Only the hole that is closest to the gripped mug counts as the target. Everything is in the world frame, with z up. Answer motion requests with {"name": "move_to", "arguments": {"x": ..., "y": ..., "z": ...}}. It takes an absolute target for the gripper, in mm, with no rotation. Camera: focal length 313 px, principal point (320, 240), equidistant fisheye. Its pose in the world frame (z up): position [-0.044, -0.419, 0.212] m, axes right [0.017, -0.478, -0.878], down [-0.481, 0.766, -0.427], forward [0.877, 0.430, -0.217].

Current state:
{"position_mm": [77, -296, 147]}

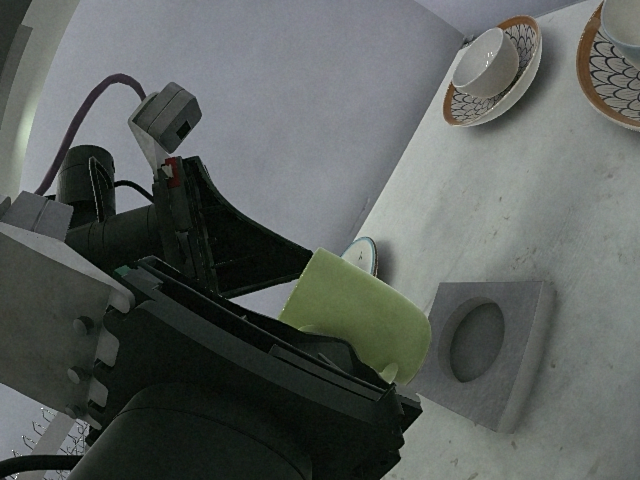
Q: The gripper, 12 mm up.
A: {"name": "move_to", "arguments": {"x": 77, "y": -296, "z": 159}}
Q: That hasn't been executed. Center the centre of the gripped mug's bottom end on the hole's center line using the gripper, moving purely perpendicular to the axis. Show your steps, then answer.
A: Now at [77, -296, 147]
Move by [10, -29, 0]
x: 77 + 10 = 87
y: -296 - 29 = -325
z: 147 + 0 = 147
Final answer: {"name": "move_to", "arguments": {"x": 87, "y": -325, "z": 147}}
